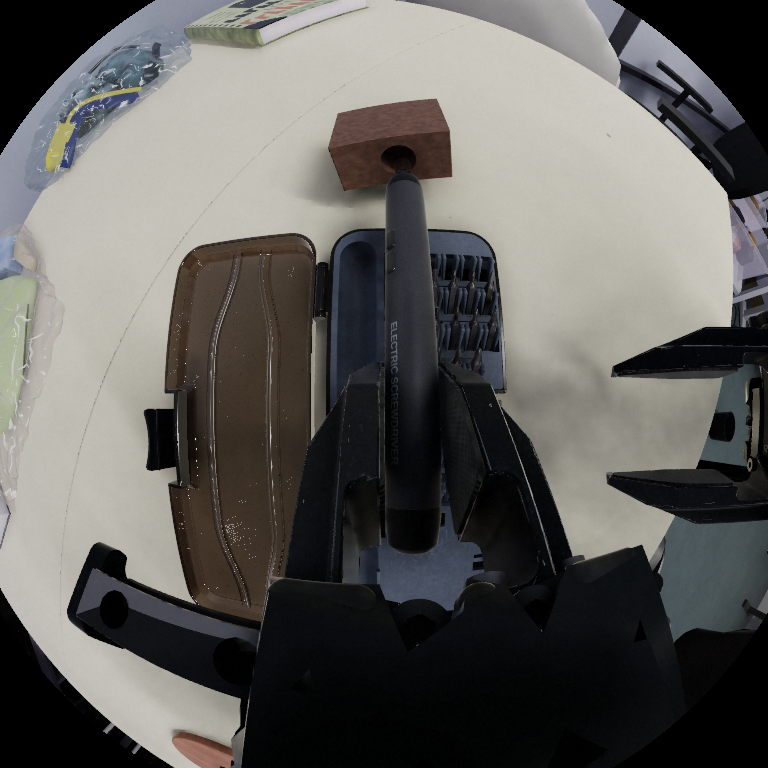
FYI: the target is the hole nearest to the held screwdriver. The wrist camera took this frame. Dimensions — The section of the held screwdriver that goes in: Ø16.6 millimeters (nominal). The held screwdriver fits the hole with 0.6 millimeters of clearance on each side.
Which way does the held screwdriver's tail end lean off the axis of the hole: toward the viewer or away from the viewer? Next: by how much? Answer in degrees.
away, 2.9°

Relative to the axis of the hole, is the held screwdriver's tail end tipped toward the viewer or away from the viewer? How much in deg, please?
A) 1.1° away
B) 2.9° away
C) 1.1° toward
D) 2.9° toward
B

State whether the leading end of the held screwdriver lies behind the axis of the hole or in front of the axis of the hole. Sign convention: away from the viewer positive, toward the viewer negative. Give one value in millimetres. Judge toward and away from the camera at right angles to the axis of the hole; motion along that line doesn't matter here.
-0.6

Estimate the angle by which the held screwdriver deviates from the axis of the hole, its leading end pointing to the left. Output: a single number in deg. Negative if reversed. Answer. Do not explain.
-0.8
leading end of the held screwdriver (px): [402, 163]
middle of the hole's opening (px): [398, 160]
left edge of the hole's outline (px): [380, 161]
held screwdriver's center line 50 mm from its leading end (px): [406, 235]
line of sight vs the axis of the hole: 30.8°
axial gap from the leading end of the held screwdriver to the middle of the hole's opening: 4.8 mm
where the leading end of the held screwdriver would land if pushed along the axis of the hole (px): [402, 158]
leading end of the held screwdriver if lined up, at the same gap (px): [398, 164]
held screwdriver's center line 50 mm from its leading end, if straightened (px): [408, 231]
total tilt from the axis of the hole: 3.0°
